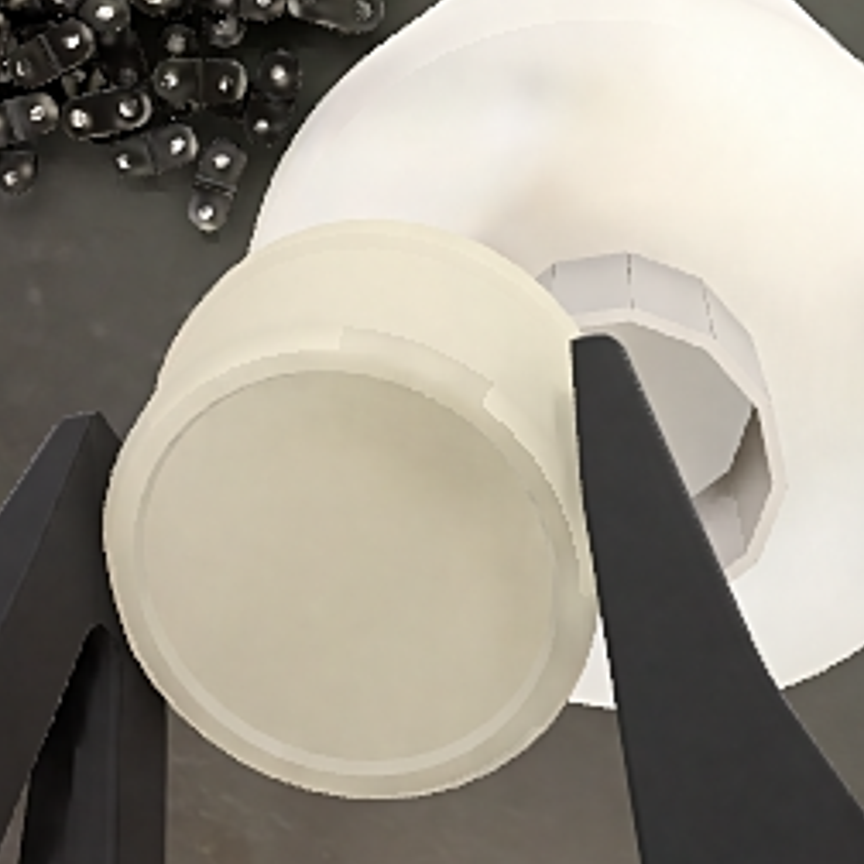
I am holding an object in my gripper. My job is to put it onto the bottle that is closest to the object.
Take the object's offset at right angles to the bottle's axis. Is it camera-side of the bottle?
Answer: Yes.
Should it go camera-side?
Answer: No.
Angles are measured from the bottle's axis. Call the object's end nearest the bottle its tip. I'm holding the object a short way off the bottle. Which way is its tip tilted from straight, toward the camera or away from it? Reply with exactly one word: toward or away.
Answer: toward
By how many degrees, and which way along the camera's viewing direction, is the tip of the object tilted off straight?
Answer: 2° toward the camera
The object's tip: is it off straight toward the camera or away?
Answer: Toward, by 2°.
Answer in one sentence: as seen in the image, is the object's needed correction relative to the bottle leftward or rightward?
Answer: Its needed correction is rightward.
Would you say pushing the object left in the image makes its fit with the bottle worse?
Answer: Yes
